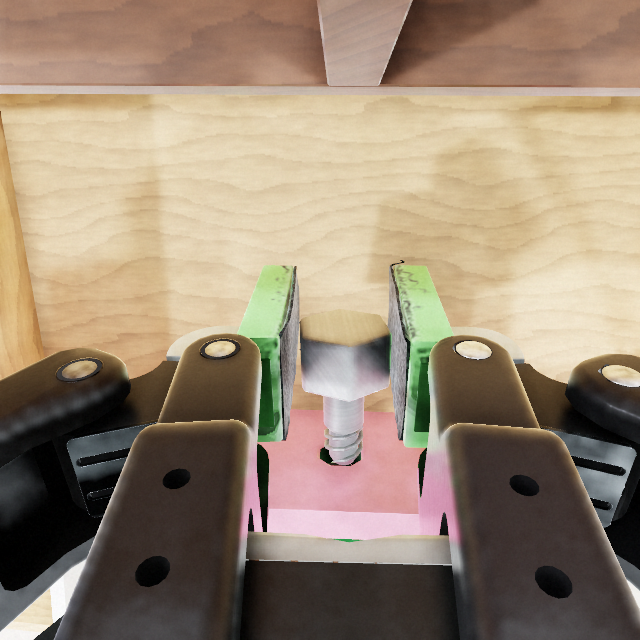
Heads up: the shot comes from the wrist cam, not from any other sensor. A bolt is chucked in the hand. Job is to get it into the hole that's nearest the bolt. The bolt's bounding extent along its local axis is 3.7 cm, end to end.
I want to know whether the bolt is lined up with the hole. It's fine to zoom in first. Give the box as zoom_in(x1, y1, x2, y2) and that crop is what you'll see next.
zoom_in(210, 340, 480, 610)
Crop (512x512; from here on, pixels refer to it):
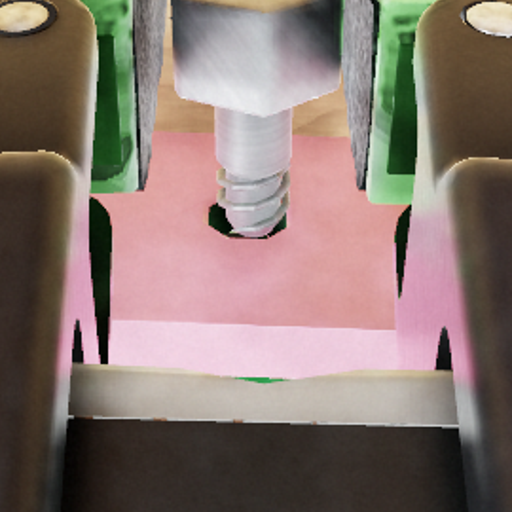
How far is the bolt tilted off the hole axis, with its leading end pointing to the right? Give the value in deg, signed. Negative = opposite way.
1
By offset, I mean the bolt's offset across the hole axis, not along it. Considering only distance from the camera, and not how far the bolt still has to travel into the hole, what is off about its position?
It is too close to the camera
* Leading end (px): (253, 226)
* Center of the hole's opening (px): (247, 212)
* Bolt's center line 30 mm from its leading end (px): (254, 23)
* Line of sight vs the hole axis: 57°
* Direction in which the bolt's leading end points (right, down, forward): [0.01, 0.93, 0.36]
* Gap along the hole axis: 4.3 mm
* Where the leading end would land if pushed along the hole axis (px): (252, 253)
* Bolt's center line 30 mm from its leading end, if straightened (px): (259, 17)
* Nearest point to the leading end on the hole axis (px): (248, 186)
